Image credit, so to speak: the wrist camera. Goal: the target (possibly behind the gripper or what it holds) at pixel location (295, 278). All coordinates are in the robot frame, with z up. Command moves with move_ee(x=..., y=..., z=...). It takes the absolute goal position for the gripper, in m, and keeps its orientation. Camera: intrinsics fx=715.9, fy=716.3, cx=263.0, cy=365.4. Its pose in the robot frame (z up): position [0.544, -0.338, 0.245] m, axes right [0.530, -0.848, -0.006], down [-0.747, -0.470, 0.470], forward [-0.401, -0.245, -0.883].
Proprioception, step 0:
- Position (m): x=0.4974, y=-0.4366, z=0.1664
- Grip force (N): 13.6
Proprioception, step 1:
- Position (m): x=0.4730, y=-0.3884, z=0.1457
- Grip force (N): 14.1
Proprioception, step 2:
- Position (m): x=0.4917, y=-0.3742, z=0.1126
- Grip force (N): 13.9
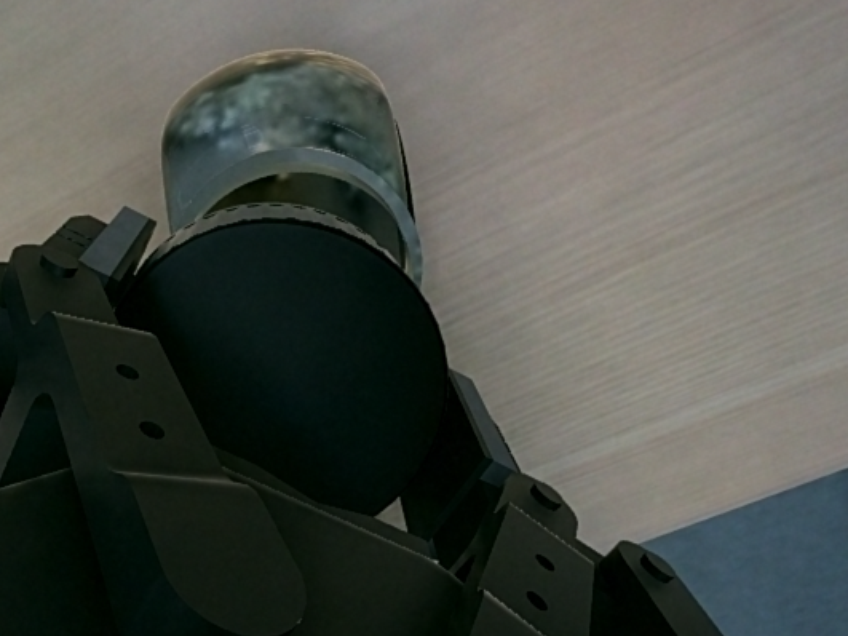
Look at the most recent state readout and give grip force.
13.9 N
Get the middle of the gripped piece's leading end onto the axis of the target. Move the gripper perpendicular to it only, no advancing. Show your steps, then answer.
Now at x=0.4917, y=-0.3742, z=0.1126
Move by x=0.0071, y=-0.0032, z=0.0000
x: 0.4917 + 0.0071 = 0.4988
y: -0.3742 - 0.0032 = -0.3774
z: 0.1126 + 0.0000 = 0.1126
Answer: move_ee(x=0.4988, y=-0.3774, z=0.1126)
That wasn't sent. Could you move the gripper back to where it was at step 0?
move_ee(x=0.4974, y=-0.4366, z=0.1664)
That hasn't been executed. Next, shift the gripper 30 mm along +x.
move_ee(x=0.5217, y=-0.3742, z=0.1126)
